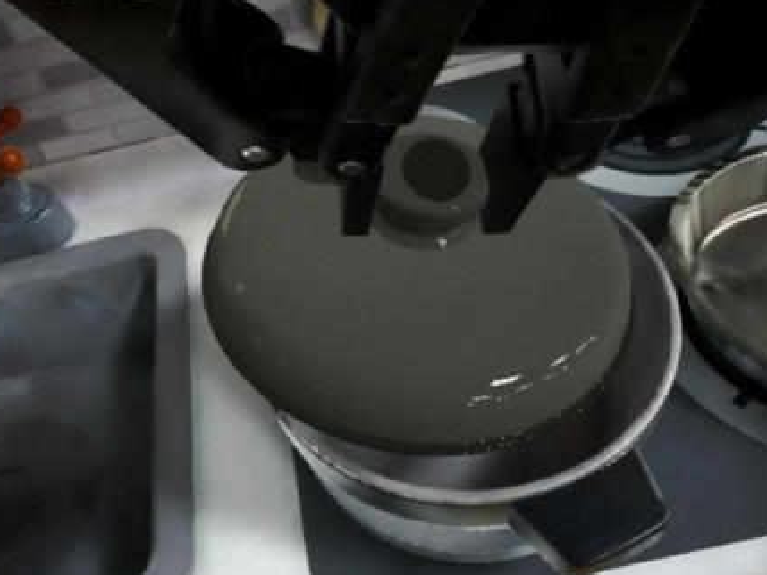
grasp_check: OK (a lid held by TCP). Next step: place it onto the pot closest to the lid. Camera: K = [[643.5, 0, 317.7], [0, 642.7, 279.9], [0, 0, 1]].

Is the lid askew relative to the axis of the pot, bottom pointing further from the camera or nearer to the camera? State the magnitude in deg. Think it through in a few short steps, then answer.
If it were straight, the lid would be seen about 40° from end-on
It's seen about 43° from end-on
Its top leans 43 - 40 = 3° further from the camera, so its bottom points nearer to the camera
Final answer: nearer, 3°
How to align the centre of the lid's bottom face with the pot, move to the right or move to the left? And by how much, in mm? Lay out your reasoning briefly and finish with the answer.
Bottom at (412, 264), pot at (452, 297)
Gap along the axis ≈ 14.1 mm
Pushed straight on, it lands at (415, 294)
Its miss has a component of 36.2 px to the left
Scale that way ≈ 3.34 px/mm
Offset = 36.2 / 3.34 = 10.8 mm
Final answer: right, 10.8 mm
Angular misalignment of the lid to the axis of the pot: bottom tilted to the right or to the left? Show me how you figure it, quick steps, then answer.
Bottom at (412, 264)
30 mm back along its center line: (425, 185)
If it were straight, that would be at (405, 189)
The difference has a component of 20.0 px to the right
At about 3.97 px/mm, that's 20.0 / 3.97 = 5.0 mm
Its top leans asin(5.0 / 30) = 10° that way, so its bottom points to the left
Final answer: left
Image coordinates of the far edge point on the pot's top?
(440, 160)
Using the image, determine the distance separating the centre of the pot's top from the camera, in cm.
19.9 cm
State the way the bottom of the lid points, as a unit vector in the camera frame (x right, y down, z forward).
[0.00, 0.66, 0.75]
